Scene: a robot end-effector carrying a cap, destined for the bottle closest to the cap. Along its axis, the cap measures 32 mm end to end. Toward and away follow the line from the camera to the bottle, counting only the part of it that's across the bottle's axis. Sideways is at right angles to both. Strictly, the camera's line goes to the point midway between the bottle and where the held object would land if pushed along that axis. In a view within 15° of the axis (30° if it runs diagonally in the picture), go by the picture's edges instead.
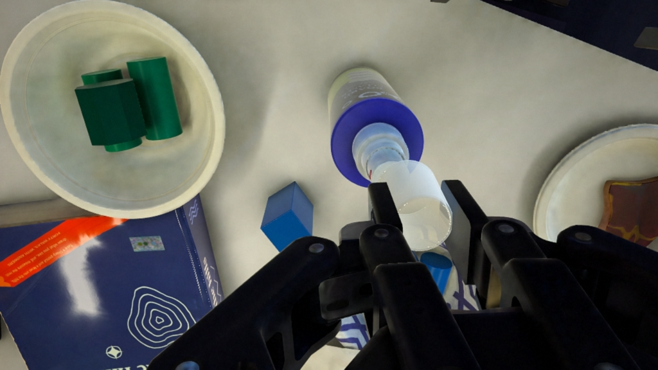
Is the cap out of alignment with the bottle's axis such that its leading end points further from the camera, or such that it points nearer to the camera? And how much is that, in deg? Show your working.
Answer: If it were straight, the cap would be seen about 24° from end-on
It's seen about 25° from end-on
Its tail end leans 25 - 24 = 1° further from the camera, so its leading end points nearer to the camera
Final answer: nearer, 1°
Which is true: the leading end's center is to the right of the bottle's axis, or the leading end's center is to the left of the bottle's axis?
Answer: right
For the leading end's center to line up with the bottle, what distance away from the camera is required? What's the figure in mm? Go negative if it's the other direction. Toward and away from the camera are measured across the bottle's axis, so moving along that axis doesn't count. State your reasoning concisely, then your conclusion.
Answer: Leading end at (406, 188), bottle at (391, 179)
Gap along the axis ≈ 16.1 mm
Pushed straight on, it lands at (399, 174)
Its miss has a component of 1.6 px nearer to the camera
Scale that way ≈ 2.11 px/mm
Offset = 1.6 / 2.11 = 0.8 mm
Final answer: 0.8
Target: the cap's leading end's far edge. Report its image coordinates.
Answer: (416, 213)
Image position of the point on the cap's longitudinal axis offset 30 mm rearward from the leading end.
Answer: (421, 222)
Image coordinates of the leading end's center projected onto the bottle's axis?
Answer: (396, 194)
